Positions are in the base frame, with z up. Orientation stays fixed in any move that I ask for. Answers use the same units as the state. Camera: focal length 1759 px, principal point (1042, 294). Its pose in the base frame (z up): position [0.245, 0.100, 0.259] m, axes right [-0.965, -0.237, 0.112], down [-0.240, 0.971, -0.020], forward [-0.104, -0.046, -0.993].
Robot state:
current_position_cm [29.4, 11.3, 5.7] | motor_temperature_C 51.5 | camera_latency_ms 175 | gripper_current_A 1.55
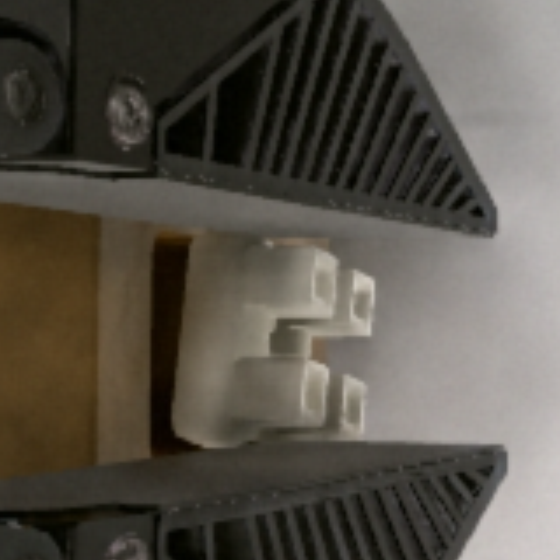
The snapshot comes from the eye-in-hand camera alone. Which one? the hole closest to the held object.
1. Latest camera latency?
175 ms

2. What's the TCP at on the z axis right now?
5.7 cm
